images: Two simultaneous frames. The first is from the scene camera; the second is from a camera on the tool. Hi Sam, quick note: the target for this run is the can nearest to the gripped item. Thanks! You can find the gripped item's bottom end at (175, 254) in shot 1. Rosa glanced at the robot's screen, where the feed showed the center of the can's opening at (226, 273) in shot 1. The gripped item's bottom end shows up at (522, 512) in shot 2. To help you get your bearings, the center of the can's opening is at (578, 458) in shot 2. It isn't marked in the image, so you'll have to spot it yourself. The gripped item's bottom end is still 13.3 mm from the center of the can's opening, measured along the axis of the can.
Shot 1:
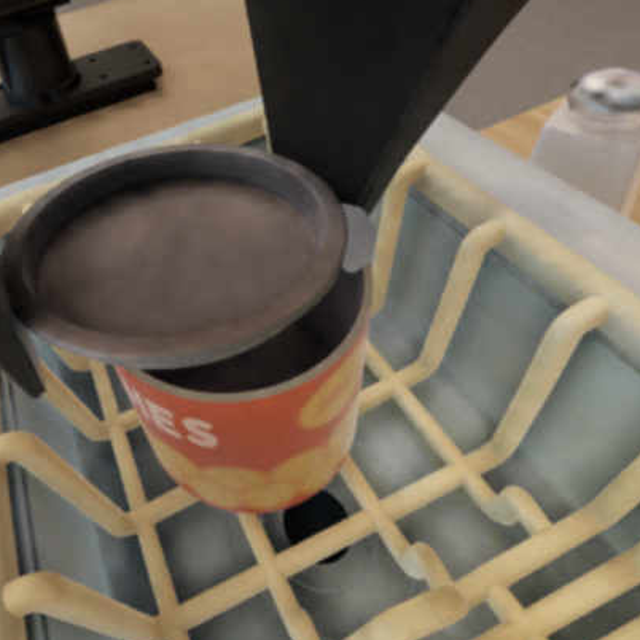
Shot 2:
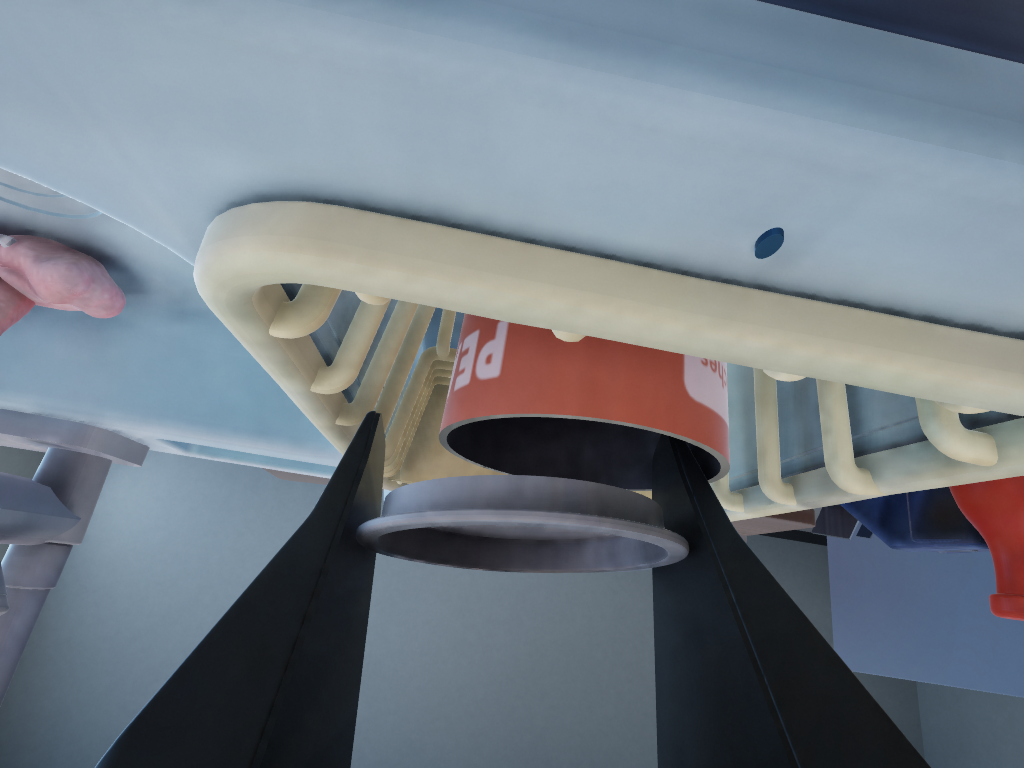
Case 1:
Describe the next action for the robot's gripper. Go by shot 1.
Tilt the gripped item's tail end 3 degrees to the left and 7 degrees toward the viewer, pivoting on its leading end. Shift the gripped item 10 mm to the right and 4 mm away from the viewer. Then slide it straight in.
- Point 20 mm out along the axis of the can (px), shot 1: (215, 207)
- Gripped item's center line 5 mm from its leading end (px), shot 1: (172, 234)
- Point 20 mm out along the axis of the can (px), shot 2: (568, 552)
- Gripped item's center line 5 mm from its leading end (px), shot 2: (521, 536)
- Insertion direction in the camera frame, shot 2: [0.14, -0.93, 0.35]
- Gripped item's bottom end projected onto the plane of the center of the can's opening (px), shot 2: (530, 452)
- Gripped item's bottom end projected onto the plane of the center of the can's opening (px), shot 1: (185, 295)
